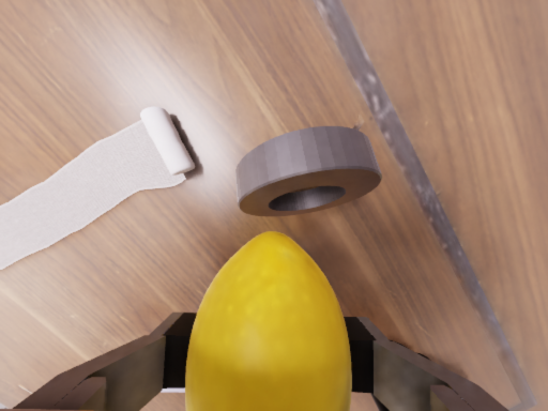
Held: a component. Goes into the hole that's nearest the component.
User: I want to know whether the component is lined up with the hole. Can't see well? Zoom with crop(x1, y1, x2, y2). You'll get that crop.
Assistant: crop(110, 90, 420, 400)
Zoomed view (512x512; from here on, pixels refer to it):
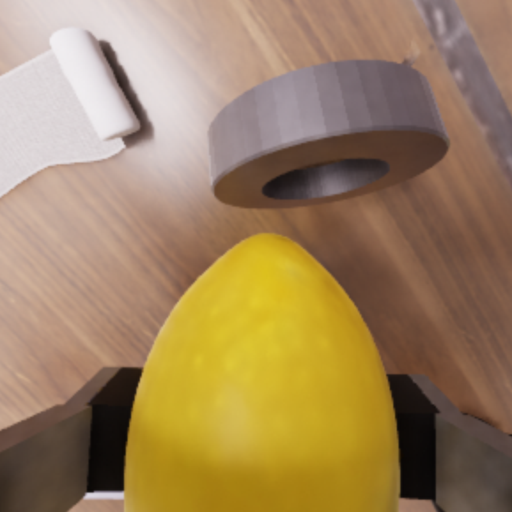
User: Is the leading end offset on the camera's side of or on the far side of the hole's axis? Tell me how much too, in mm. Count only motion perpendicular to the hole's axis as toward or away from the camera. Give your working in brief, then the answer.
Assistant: Leading end at (268, 233), hole at (323, 183)
Gap along the axis ≈ 11.7 mm
Pushed straight in, it lands at (262, 188)
Its miss has a component of 4.4 px towards the camera
Scale that way ≈ 0.99 px/mm
Offset = 4.4 / 0.99 = 4.4 mm
Answer: Camera's side, 4.4 mm
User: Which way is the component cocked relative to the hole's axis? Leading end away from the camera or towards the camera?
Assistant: Towards
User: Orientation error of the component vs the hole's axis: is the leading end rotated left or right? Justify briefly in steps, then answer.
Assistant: Leading end at (268, 233)
50 mm back along its center line: (264, 440)
If it were straight, that would be at (301, 475)
The difference has a component of 39.6 px left
At about 4.43 px/mm, that's 39.6 / 4.43 = 8.9 mm
Its rear end leans asin(8.9 / 50) = 10° that way, so its leading end points right
Answer: Right
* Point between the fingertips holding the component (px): (264, 393)
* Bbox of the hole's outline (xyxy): [261, 158, 390, 199]
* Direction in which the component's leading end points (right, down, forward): [0.02, -1.00, 0.05]
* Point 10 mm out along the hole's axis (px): (331, 218)
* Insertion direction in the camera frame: [-0.14, -0.96, 0.26]
